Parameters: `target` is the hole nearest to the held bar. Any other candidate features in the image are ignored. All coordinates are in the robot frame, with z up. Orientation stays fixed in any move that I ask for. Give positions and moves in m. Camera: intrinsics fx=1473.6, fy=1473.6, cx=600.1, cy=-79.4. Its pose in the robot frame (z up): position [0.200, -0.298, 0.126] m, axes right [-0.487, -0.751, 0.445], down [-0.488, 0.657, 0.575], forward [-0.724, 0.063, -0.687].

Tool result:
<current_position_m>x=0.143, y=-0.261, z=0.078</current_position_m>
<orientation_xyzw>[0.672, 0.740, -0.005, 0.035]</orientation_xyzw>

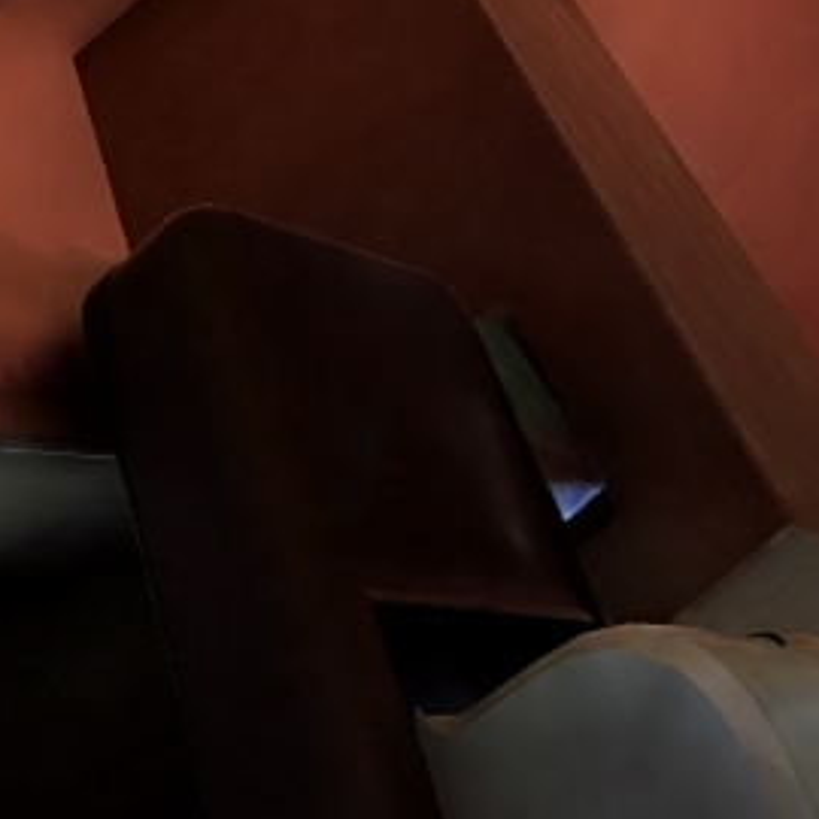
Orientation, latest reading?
[0.672, 0.740, -0.005, 0.035]

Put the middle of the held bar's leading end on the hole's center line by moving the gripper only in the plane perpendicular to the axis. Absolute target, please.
x=0.143, y=-0.257, z=0.075
